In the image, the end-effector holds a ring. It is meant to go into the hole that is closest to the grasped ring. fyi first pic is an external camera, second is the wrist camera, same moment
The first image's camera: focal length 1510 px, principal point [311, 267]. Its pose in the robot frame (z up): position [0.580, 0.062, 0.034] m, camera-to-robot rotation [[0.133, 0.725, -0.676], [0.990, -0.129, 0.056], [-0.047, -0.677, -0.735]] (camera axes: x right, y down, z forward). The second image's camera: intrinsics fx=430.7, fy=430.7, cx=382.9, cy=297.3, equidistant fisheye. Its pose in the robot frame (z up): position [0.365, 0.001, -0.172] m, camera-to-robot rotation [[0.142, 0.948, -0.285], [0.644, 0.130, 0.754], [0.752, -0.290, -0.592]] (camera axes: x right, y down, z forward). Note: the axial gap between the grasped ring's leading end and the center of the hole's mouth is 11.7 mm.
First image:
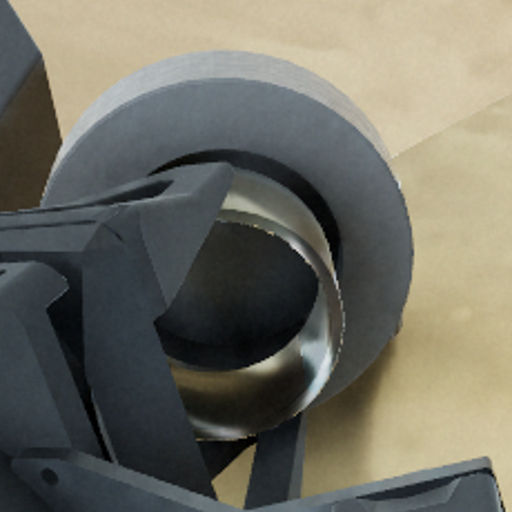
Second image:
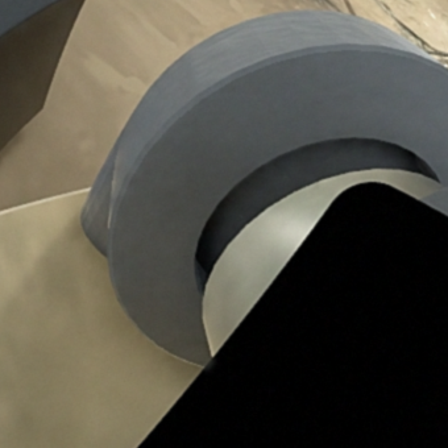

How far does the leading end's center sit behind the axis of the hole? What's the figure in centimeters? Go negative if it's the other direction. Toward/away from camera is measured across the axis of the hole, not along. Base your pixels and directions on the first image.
-0.11

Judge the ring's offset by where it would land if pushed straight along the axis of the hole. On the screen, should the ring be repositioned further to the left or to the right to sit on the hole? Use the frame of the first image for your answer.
It should be repositioned further to the right.

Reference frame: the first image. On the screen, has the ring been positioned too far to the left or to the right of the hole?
It has been positioned too far to the left.

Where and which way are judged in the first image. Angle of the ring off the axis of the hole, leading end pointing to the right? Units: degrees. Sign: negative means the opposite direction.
-1

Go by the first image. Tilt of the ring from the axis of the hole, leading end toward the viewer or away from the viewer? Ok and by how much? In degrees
Away, 1°

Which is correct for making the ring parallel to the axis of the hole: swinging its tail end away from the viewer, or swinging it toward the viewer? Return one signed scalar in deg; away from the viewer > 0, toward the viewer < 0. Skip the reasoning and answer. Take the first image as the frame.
1
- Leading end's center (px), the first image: [214, 277]
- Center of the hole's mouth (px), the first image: [224, 262]
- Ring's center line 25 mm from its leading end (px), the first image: [216, 320]
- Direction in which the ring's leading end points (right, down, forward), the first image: [-0.07, -0.37, 0.93]
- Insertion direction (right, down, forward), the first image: [-0.05, -0.39, 0.92]
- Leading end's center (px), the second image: [343, 288]
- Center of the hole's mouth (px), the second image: [328, 255]
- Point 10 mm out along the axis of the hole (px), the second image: [344, 289]
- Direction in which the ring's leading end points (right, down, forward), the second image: [-0.43, -0.73, 0.53]
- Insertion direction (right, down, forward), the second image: [-0.40, -0.74, 0.54]
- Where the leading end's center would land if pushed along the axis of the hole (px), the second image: [324, 248]
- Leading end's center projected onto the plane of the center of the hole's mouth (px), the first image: [215, 258]
